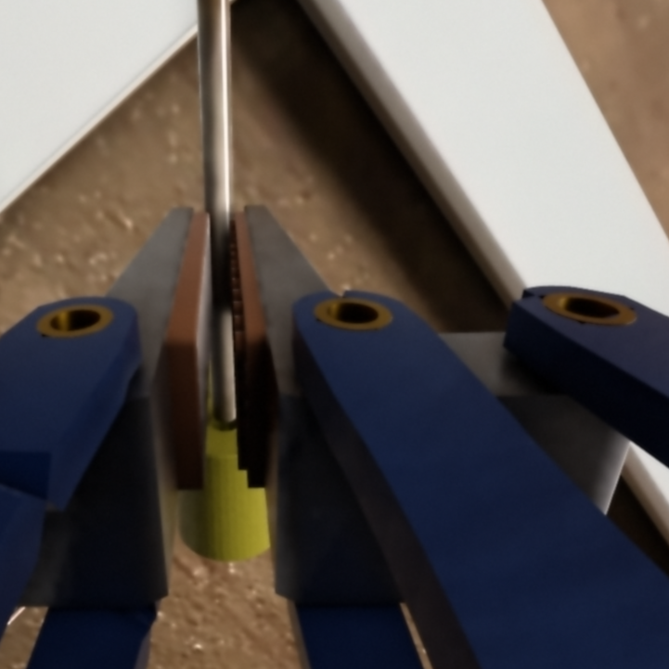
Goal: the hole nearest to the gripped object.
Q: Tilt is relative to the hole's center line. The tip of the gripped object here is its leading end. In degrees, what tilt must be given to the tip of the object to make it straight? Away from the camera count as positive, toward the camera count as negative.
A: -3°
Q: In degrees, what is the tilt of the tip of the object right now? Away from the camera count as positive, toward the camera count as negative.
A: +3°
